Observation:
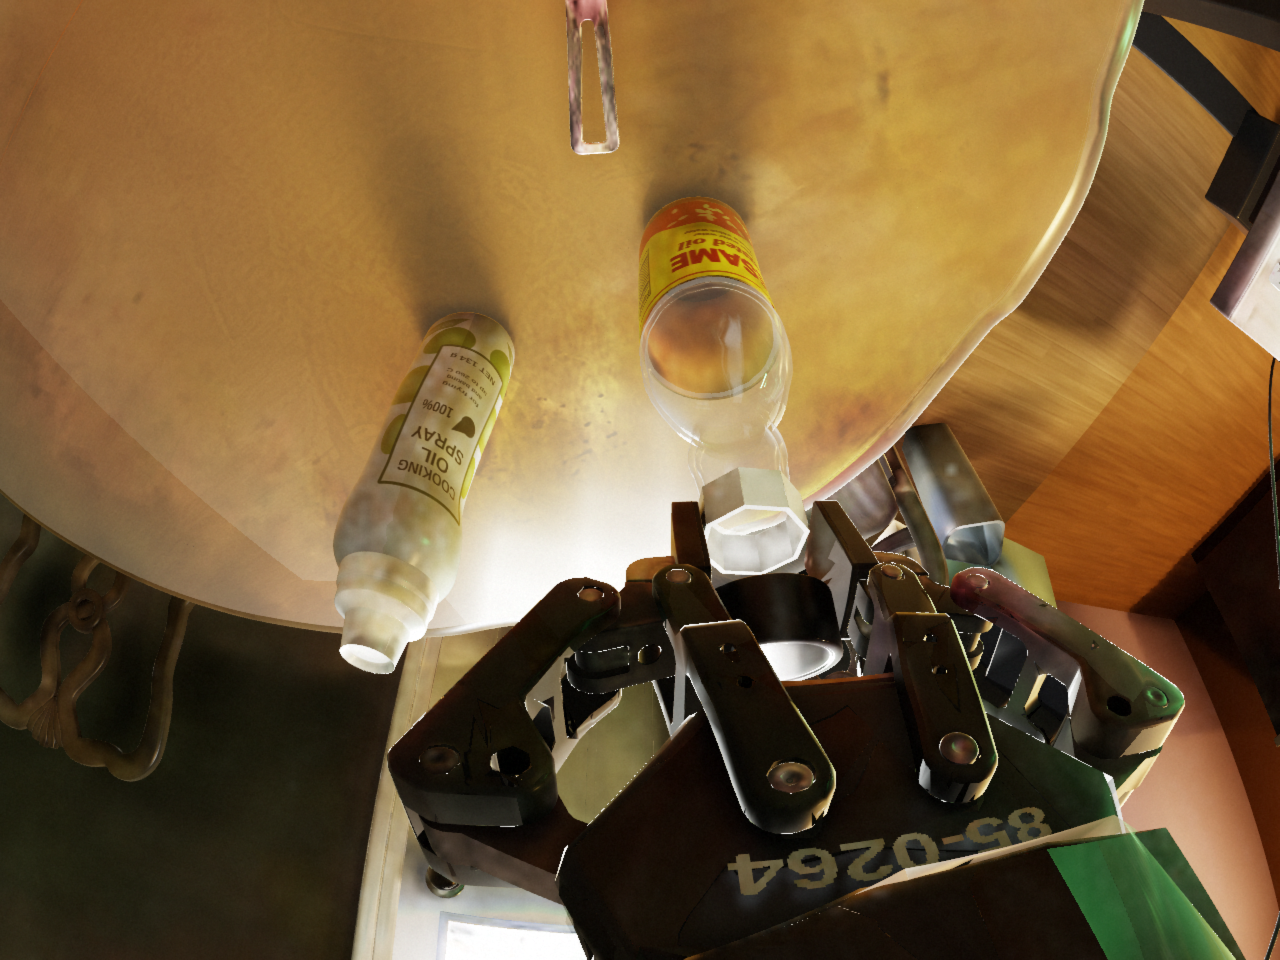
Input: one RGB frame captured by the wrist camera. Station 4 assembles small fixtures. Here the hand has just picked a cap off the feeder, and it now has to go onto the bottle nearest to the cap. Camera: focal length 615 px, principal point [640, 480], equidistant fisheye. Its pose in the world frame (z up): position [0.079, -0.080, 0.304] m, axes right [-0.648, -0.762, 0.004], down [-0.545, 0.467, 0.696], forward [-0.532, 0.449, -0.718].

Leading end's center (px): [763, 603]
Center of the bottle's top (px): [754, 542]
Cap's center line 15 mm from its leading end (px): [770, 659]
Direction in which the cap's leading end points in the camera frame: [-0.02, -0.80, 0.59]
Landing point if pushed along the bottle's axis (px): [755, 550]

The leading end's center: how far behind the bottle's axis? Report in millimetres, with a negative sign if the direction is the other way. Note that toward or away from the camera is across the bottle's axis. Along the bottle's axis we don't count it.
3.5

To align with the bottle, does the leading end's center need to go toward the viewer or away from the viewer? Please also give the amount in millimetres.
Toward, 3.5 mm

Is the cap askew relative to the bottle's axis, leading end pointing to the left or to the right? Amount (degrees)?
Right, 1.2°

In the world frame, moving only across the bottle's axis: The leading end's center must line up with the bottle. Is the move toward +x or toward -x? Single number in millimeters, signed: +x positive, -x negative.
3.1

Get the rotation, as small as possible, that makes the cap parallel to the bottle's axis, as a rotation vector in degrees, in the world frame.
[5, 8, 0]

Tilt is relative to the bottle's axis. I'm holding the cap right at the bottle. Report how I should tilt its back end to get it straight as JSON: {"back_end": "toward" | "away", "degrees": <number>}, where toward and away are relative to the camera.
{"back_end": "toward", "degrees": 9.4}

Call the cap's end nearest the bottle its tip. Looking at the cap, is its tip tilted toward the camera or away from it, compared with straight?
toward

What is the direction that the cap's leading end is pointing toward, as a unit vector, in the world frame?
[0.14, -0.09, -0.99]
